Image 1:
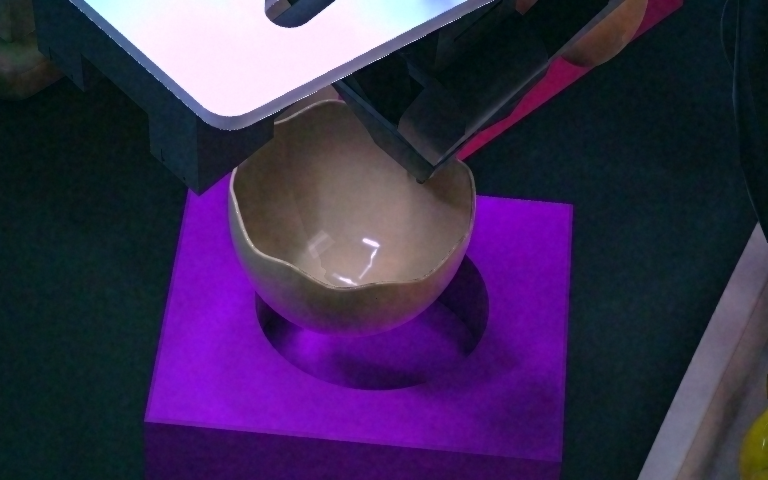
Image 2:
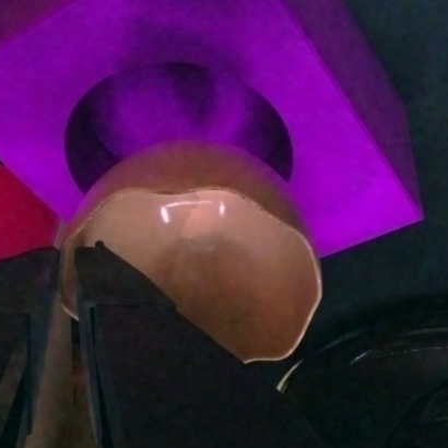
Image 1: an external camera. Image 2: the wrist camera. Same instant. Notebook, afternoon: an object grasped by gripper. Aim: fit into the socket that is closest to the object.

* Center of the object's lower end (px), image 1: (337, 293)
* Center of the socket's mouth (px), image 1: (372, 300)
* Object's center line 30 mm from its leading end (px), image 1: (354, 189)
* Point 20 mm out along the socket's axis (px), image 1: (377, 228)
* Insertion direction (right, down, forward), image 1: [-0.05, 0.69, 0.72]
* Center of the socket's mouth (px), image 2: (178, 160)
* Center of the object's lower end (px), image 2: (200, 187)
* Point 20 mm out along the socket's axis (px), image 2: (167, 232)
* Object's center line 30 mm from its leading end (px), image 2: (187, 295)
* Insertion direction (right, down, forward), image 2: [0.08, -0.70, 0.71]
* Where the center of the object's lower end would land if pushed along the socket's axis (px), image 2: (201, 179)
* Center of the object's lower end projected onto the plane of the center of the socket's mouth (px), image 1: (337, 301)
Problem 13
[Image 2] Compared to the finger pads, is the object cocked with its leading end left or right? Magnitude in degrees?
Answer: Right, 10°
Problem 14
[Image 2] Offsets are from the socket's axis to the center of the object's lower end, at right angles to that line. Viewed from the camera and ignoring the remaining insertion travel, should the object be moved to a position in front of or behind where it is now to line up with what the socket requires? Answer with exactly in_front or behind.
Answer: in_front
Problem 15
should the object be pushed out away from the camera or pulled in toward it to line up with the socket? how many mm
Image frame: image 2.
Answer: pulled in toward the camera, 4 mm
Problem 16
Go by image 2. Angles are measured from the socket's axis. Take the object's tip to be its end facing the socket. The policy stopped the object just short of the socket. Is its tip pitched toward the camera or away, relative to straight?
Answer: Its tip is pitched away from the camera.
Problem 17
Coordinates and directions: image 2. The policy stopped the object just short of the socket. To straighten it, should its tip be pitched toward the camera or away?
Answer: Its tip should be pitched toward the camera.
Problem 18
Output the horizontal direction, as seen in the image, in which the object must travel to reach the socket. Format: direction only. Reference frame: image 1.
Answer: right
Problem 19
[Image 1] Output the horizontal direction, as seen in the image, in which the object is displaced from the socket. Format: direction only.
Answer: left
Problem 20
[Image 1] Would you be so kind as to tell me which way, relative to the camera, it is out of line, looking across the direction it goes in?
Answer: Toward the camera
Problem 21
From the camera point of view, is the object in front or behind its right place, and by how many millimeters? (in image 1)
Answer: In front, 1 mm
